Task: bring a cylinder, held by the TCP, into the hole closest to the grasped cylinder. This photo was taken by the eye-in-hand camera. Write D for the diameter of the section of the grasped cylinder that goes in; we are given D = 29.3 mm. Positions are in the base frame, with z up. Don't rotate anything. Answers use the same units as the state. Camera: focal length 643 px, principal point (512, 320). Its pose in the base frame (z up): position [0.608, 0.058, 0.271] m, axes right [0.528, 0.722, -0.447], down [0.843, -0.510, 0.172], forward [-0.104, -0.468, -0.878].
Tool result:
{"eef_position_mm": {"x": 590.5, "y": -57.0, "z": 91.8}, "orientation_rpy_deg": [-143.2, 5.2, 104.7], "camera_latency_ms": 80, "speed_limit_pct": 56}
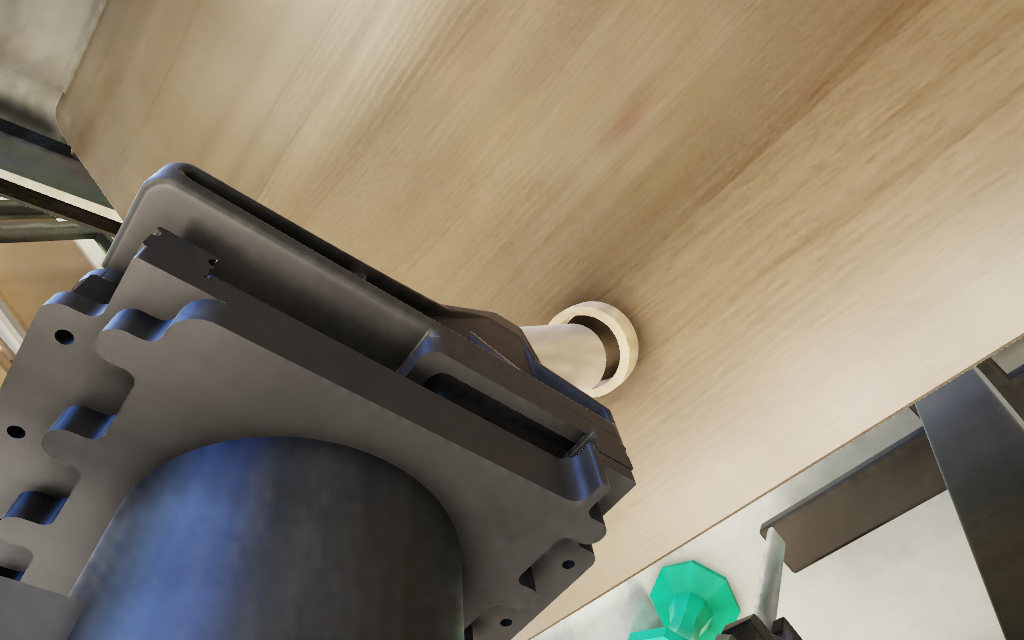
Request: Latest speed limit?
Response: 56%
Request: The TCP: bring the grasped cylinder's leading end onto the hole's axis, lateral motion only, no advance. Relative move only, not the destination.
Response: {"x": 0.1, "y": 0.1, "z": 0.0}
